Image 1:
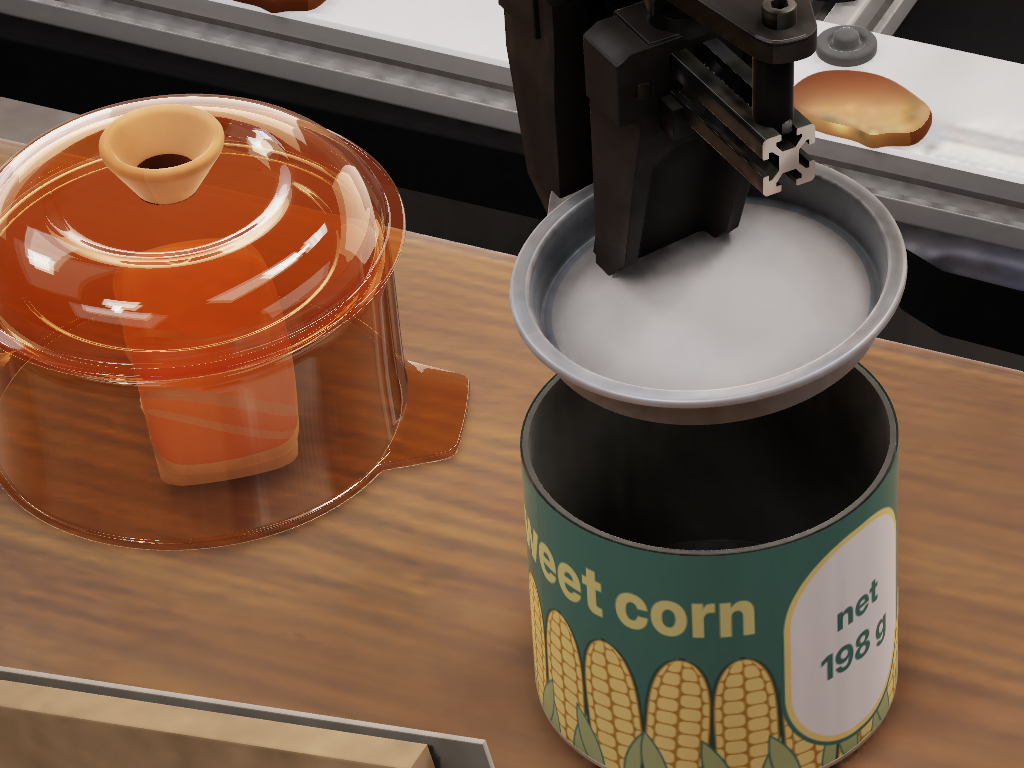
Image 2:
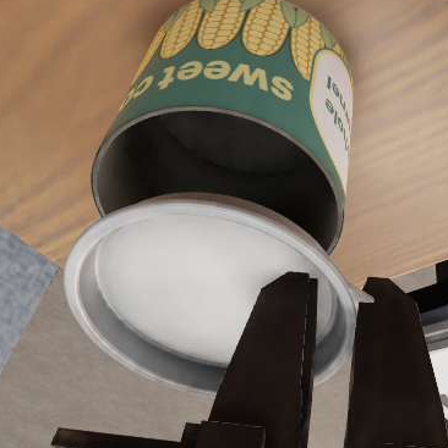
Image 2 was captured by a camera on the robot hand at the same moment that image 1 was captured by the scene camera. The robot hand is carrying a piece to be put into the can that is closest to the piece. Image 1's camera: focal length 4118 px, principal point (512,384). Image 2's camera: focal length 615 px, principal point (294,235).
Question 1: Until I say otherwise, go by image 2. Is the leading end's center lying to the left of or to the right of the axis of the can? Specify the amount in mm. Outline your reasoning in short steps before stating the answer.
Leading end at (218,289), can at (217,210)
Gap along the axis ≈ 22.6 mm
Pushed straight in, it lands at (234,221)
Its miss has a component of 19.5 px to the right
Scale that way ≈ 3.9 px/mm
Offset = 19.5 / 3.9 = 5.0 mm
=> 5.0 mm right
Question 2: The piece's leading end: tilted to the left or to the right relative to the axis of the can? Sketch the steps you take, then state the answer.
Leading end at (218,289)
10 mm back along its center line: (208,322)
If it were straight, that would be at (209,325)
The difference has a component of 1.5 px to the left
At about 4.48 px/mm, that's 1.5 / 4.48 = 0.3 mm
Its back end leans asin(0.3 / 10) = 2° that way, so its leading end points to the right
=> right
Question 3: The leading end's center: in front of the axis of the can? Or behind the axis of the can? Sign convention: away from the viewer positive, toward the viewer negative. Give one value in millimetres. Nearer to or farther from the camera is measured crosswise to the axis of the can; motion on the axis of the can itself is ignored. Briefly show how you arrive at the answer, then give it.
Image 2: leading end at (218,289), can at (217,210)
Image 1: leading end at (711,310), can at (709,435)
Let g be the gap along the axis, d the offset away from image 2's camera, and s the offset to the right in image 2
s ≈ 5.0 mm
In image 2 it looks 18.1 mm out along the axis: 0.73 g + 0.68 d - 0.01 s = 18.1
In image 1 it looks 1.0 mm across the axis (right is positive): 0.97 d - 0.26 s = 1.0
Solving: g = 22.7 mm, d = 2.4 mm
=> 2.4
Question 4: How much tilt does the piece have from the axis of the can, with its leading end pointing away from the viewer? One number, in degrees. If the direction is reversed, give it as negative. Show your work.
Leading end at (218,289)
10 mm back along its center line: (208,322)
If it were straight, that would be at (209,325)
The difference has a component of 2.0 px toward the viewer
At about 2.42 px/mm, that's 2.0 / 2.42 = 0.8 mm
Its back end leans asin(0.8 / 10) = 5° that way, so its leading end points away from the viewer
=> 5
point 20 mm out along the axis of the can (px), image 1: (706,341)
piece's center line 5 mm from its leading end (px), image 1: (708,287)
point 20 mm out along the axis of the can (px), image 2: (201,270)
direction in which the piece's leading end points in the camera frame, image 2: [0.12, -0.67, 0.73]
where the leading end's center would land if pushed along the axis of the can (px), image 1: (714,415)
